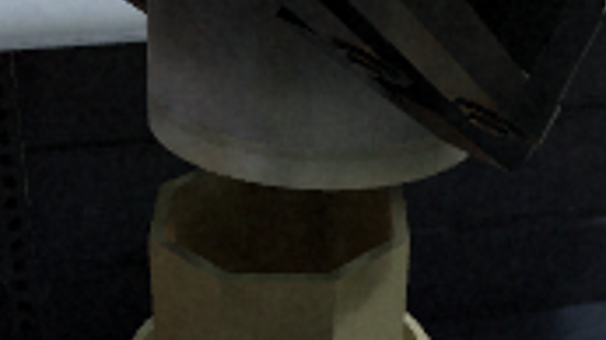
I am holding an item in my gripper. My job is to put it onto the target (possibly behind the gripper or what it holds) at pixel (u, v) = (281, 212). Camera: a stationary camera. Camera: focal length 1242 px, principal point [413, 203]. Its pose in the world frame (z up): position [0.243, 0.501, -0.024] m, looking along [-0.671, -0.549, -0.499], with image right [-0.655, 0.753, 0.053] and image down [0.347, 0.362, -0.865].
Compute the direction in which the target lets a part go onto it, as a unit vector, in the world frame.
[0.00, 0.00, -1.00]

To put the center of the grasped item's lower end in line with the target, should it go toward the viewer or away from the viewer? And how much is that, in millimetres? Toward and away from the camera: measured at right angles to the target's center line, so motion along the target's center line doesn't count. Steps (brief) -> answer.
Leading end at [316, 119], target at [281, 212]
Gap along the axis ≈ 8.4 mm
Pushed straight on, it lands at [315, 193]
Its miss has a component of 19.0 px away from the viewer
Scale that way ≈ 5.0 px/mm
Offset = 19.0 / 5.0 = 3.8 mm
Answer: Toward, 3.8 mm

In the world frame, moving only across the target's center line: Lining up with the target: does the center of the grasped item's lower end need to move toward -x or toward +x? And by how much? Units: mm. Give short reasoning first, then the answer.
Move to the right ≈ -3.4 mm, along [-0.71, 0.70, 0.00]
Move away from the viewer ≈ -3.8 mm, along [-0.70, -0.71, 0.00]
x: -3.4 × -0.71 + -3.8 × -0.7 = 5.1 mm
Answer: +x, 5.1 mm

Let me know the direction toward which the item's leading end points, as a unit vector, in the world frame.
[0.06, 0.02, -1.00]

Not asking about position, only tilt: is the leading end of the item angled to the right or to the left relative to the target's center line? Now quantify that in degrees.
Left, 1 deg

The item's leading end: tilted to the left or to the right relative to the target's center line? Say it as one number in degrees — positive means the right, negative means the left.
-1

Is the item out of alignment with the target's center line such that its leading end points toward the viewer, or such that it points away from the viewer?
Toward

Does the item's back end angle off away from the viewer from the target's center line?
Yes

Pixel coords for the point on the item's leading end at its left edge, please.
[149, 113]

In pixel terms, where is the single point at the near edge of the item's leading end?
[318, 192]

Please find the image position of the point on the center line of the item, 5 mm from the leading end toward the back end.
[318, 71]

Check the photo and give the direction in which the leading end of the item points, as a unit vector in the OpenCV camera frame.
[-0.07, 0.89, 0.45]
